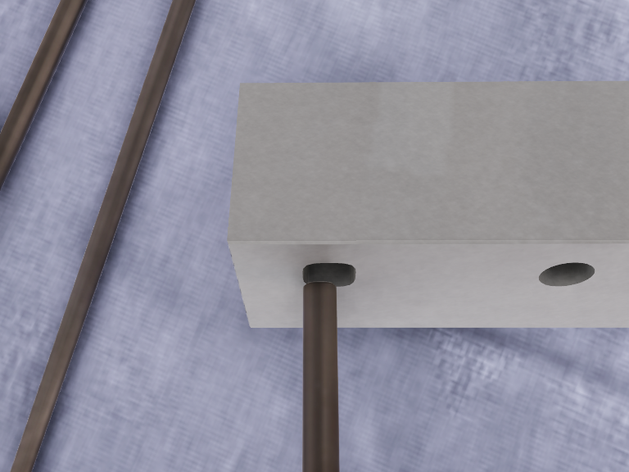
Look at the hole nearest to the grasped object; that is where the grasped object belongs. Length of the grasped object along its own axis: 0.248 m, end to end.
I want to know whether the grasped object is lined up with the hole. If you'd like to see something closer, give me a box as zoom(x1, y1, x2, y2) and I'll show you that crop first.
zoom(170, 200, 400, 430)
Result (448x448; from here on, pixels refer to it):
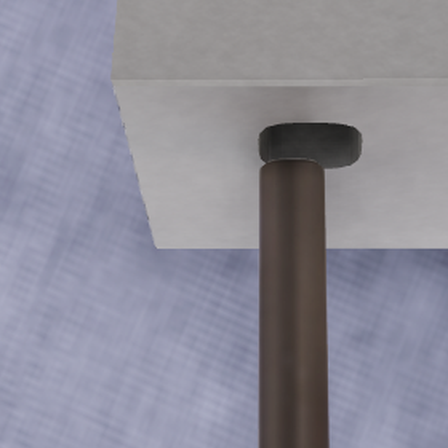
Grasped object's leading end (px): (291,167)
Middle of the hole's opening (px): (310,146)
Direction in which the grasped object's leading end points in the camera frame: [0.00, -0.90, 0.43]
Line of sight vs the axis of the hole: 63.6 degrees
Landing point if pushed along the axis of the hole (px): (291,155)
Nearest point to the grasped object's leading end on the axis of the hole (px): (310,159)
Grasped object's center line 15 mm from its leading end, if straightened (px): (291,317)

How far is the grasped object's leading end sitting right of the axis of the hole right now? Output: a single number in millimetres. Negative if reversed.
-1.8

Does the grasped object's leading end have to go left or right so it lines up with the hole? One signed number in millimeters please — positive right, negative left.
1.8

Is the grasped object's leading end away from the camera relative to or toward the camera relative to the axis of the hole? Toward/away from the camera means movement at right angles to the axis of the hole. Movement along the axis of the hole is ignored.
Away

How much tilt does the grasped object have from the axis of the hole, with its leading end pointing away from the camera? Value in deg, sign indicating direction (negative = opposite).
-4.4

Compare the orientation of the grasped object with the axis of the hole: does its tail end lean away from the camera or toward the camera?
Away
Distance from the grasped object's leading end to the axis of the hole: 2.6 mm
